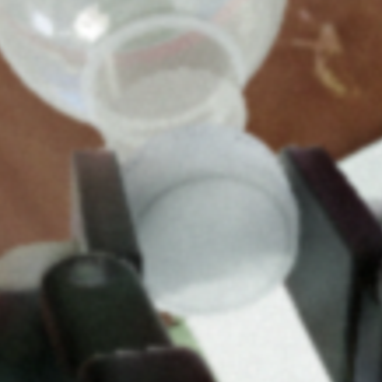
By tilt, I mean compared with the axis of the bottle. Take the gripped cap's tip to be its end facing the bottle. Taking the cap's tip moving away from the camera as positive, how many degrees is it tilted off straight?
14°

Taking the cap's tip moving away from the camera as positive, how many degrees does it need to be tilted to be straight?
-14°

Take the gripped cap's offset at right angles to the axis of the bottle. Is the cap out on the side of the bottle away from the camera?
Yes

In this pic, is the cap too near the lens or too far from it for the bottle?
Too far
